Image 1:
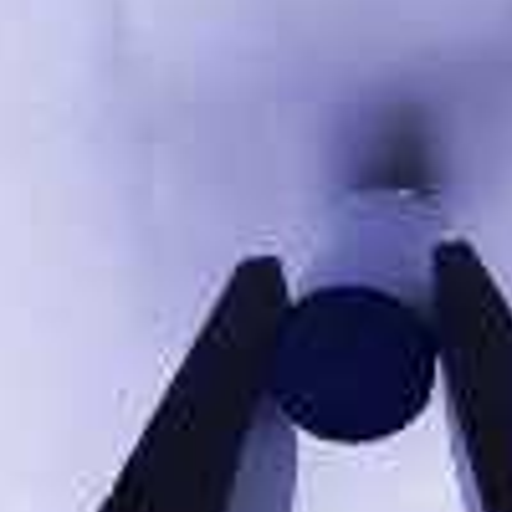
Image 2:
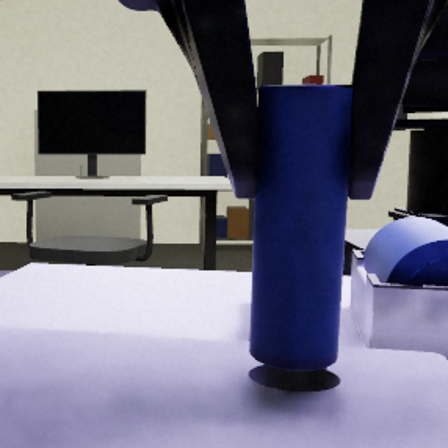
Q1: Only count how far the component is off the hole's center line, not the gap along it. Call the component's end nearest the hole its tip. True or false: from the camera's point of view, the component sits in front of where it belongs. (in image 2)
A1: True
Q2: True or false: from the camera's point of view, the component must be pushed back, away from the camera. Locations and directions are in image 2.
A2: True
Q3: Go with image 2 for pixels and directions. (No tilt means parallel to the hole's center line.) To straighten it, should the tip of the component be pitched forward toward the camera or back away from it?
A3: The tip should be pitched forward toward the camera.
